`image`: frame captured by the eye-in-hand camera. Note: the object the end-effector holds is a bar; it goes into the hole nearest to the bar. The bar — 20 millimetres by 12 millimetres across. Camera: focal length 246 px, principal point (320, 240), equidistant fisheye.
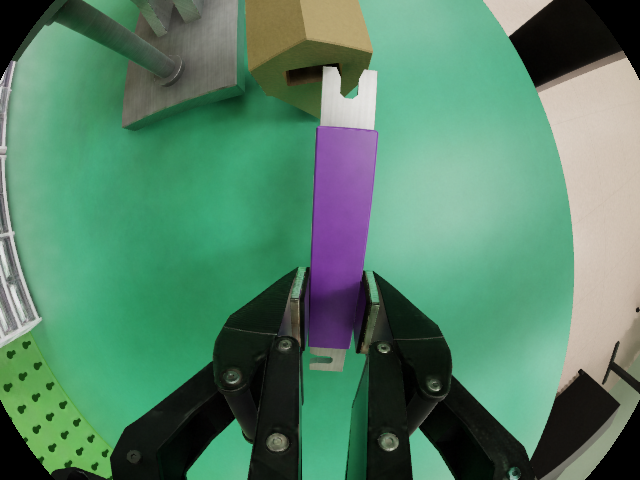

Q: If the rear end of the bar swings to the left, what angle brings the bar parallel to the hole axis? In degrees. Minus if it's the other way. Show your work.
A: Leading end at (350, 69)
50 mm back along its center line: (341, 210)
If it were straight, that would be at (373, 215)
The difference has a component of 31.2 px to the left
At about 2.96 px/mm, that's 31.2 / 2.96 = 10.5 mm
Its rear end leans asin(10.5 / 50) = 12° that way, so its leading end points to the right
Answer: -12
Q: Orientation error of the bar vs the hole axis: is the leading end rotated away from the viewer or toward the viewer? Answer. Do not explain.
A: toward
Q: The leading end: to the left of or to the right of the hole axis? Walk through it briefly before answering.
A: Leading end at (350, 69), hole at (313, 74)
Gap along the axis ≈ 5.8 mm
Pushed straight in, it lands at (347, 55)
Its miss has a component of 36.7 px to the right
Scale that way ≈ 2.78 px/mm
Offset = 36.7 / 2.78 = 13.2 mm
Answer: right
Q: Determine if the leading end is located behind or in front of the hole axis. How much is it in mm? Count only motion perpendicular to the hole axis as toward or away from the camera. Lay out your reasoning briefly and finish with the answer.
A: Leading end at (350, 69), hole at (313, 74)
Gap along the axis ≈ 5.8 mm
Pushed straight in, it lands at (347, 55)
Its miss has a component of 13.8 px toward the viewer
Scale that way ≈ 1.28 px/mm
Offset = 13.8 / 1.28 = 10.8 mm
Answer: 10.8 mm in front
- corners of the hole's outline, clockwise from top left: (281, 71), (342, 62), (341, 78), (288, 86)
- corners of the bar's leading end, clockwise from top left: (322, 66), (377, 70), (375, 73), (323, 69)
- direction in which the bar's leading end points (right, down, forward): [0.05, -0.92, -0.39]
